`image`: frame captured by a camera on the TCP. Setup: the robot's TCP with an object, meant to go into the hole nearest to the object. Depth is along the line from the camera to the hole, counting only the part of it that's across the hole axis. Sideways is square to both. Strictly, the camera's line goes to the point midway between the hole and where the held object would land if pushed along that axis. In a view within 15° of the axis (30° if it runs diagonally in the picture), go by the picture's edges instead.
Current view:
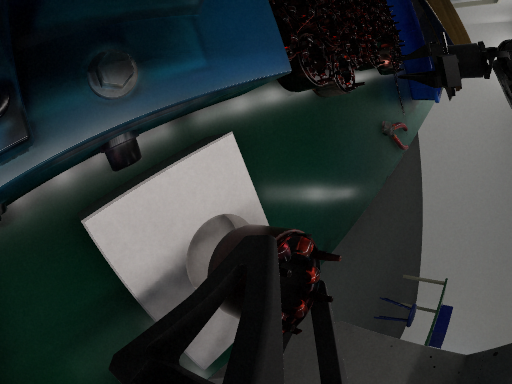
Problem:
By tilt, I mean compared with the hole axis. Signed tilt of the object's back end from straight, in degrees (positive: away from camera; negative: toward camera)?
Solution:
+2.0°

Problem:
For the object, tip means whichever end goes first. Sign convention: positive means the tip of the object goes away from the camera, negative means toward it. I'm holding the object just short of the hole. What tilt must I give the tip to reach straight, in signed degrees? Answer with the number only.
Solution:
2.0

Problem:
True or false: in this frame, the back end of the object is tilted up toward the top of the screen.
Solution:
True

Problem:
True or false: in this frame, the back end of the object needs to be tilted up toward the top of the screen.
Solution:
False

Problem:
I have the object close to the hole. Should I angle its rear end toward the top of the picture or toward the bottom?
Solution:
Bottom

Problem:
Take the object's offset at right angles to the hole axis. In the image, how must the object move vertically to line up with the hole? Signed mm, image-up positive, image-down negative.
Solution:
+2.8 mm
